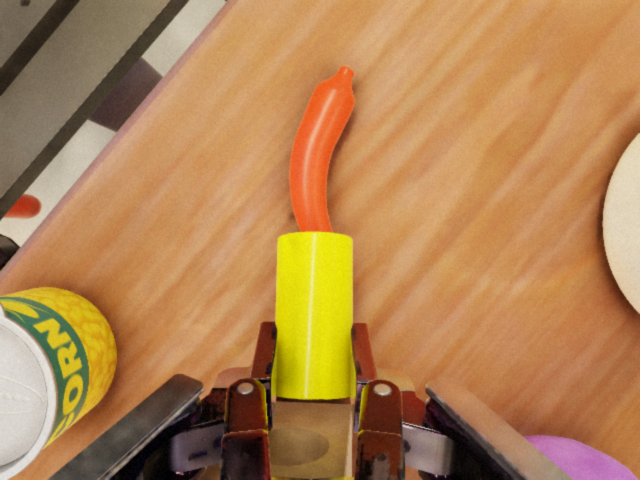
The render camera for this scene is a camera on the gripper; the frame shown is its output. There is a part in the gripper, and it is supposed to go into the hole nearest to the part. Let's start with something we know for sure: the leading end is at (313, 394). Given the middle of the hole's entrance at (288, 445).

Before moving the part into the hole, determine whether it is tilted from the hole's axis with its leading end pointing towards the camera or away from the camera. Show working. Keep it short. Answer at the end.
If it were straight, the part would be seen about 70° from end-on
It's seen about 83° from end-on
Its rear end leans 83 - 70 = 13° away from the camera, so its leading end points towards the camera
Answer: towards
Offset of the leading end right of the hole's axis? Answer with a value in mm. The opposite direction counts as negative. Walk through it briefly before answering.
Leading end at (313, 394), hole at (288, 445)
Gap along the axis ≈ 19.5 mm
Pushed straight in, it lands at (312, 445)
Its miss has a component of 24.5 px right
Scale that way ≈ 2.66 px/mm
Offset = 24.5 / 2.66 = 9.2 mm
Answer: 9.2
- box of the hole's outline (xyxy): [247, 428, 329, 465]
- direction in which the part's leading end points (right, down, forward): [-0.01, 0.98, -0.19]
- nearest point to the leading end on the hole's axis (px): (288, 394)
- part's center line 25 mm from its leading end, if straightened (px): (313, 328)
